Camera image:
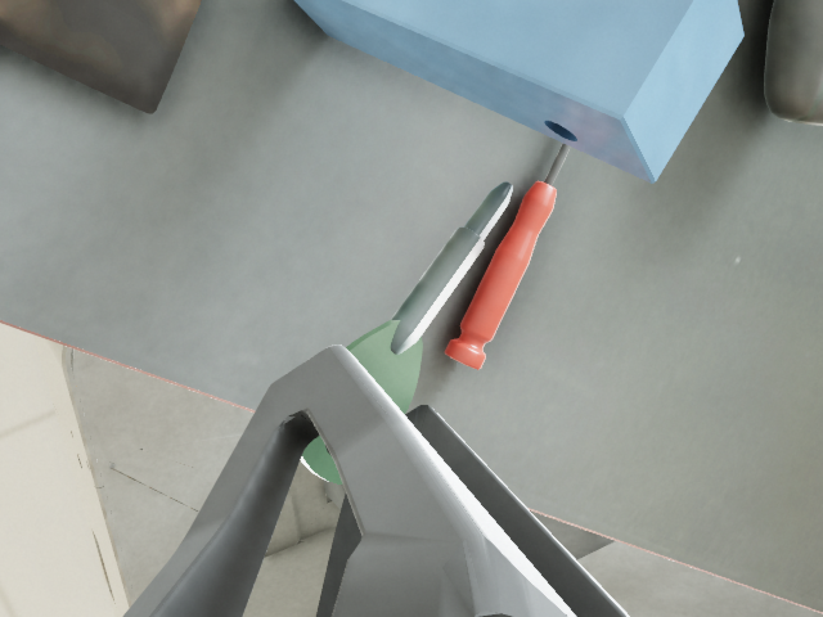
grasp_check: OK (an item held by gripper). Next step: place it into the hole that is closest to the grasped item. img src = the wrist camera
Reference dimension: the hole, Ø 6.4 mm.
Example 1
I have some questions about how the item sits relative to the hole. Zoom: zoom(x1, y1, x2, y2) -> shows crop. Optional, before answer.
zoom(400, 10, 710, 320)
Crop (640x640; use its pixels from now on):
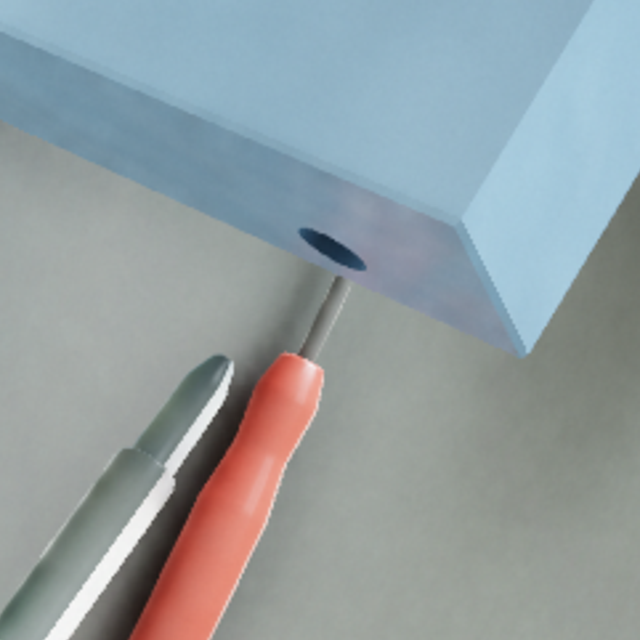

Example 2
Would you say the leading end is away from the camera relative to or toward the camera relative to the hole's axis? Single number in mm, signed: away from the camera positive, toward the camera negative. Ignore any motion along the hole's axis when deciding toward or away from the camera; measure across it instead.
6.5

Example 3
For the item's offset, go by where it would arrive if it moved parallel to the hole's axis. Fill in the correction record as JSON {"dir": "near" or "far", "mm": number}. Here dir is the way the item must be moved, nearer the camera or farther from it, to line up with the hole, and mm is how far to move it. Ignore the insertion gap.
{"dir": "near", "mm": 6.5}

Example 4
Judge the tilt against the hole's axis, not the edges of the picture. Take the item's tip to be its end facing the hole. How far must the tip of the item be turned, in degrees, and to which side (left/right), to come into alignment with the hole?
4 degrees, left

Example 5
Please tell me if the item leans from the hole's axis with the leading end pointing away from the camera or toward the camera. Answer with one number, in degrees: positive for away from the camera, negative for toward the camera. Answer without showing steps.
18

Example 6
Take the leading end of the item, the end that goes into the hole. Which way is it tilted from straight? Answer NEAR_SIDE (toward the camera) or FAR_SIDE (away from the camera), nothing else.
FAR_SIDE

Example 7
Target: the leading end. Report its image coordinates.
[225, 359]

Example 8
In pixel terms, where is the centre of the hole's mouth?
[332, 249]

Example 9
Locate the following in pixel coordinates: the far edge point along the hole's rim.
[327, 257]

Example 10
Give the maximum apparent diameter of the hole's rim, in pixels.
78 px

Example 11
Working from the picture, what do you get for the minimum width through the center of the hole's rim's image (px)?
19 px

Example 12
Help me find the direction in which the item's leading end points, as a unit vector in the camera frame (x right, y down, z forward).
[0.56, -0.77, 0.31]

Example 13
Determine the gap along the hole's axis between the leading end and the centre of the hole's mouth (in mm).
11.3 mm

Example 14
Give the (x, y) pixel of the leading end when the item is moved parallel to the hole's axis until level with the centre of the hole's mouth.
[293, 247]
